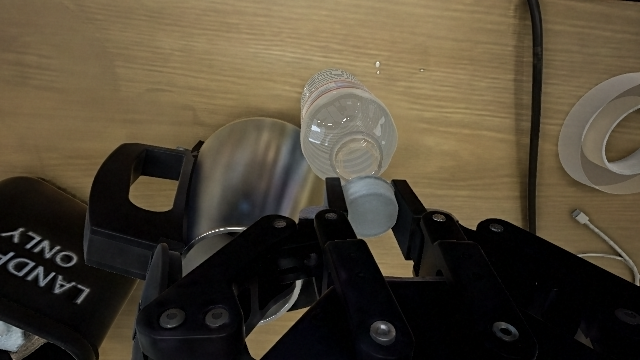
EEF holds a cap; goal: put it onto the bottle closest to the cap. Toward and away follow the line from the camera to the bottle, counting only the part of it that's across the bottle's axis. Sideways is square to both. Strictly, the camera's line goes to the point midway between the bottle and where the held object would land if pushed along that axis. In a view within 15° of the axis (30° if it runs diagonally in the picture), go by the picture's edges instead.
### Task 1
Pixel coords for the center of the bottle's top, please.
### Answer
(359,164)
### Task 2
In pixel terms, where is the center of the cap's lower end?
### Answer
(365,200)
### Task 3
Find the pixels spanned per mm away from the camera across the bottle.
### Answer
1.7
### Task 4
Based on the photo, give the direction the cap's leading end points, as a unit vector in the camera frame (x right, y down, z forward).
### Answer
[-0.04, -0.53, 0.85]
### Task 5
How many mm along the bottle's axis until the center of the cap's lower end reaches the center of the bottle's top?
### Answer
28 mm
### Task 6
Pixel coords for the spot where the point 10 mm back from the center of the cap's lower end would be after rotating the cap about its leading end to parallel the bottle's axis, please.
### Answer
(368,210)
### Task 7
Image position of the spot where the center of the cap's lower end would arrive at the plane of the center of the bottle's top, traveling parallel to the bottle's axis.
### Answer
(356,177)
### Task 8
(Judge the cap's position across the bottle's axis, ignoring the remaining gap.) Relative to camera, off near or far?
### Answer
Far
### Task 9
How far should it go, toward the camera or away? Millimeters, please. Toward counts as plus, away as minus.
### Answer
+7 mm
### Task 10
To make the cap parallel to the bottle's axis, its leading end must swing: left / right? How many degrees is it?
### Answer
4° left
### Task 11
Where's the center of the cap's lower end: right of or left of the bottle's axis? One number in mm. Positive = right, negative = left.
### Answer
-4
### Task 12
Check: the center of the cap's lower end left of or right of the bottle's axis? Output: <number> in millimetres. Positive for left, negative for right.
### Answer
4
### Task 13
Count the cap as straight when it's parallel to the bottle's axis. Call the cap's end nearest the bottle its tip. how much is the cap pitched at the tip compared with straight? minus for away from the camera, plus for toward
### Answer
+8°
